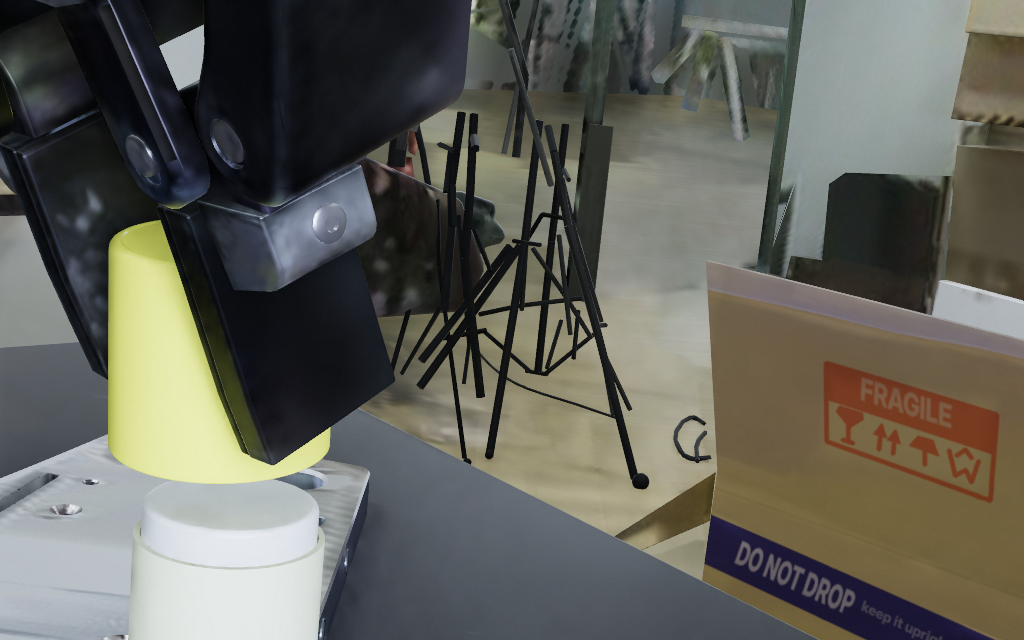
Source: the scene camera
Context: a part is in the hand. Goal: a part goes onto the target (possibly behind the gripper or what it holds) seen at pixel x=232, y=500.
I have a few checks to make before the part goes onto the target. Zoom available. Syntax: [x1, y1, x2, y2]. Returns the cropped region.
[0, 210, 430, 640]
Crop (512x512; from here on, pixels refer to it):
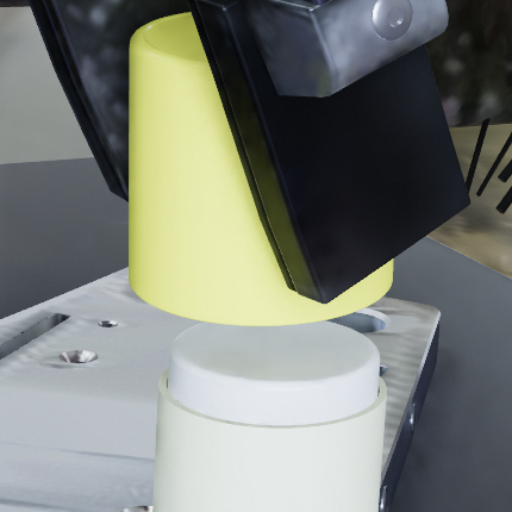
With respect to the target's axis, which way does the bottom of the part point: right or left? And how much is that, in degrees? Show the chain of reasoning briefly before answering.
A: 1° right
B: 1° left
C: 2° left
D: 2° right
Bottom at (262, 276)
10 mm back along its center line: (263, 195)
If it were straight, that would be at (267, 194)
The difference has a component of 3.3 px left
At about 8.79 px/mm, that's 3.3 / 8.79 = 0.4 mm
Its rear end leans asin(0.4 / 10) = 2° that way, so its bottom points right
Answer: D
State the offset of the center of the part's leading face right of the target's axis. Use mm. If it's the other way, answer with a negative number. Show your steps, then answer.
Bottom at (262, 276), target at (276, 346)
Gap along the axis ≈ 9.2 mm
Pushed straight on, it lands at (258, 351)
Its miss has a component of 18.0 px left
Scale that way ≈ 8.56 px/mm
Offset = 18.0 / 8.56 = 2.1 mm
Answer: -2.1
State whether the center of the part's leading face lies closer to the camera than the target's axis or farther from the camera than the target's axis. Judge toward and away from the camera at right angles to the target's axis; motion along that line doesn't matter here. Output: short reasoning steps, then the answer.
Bottom at (262, 276), target at (276, 346)
Gap along the axis ≈ 9.2 mm
Pushed straight on, it lands at (258, 351)
Its miss has a component of 6.3 px closer to the camera
Scale that way ≈ 2.88 px/mm
Offset = 6.3 / 2.88 = 2.2 mm
Answer: Closer
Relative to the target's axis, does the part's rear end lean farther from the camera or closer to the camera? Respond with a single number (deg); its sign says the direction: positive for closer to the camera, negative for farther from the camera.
3
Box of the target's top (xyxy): [168, 312, 381, 383]
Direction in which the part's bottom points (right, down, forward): [-0.07, 0.96, 0.28]
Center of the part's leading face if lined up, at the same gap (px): (280, 272)
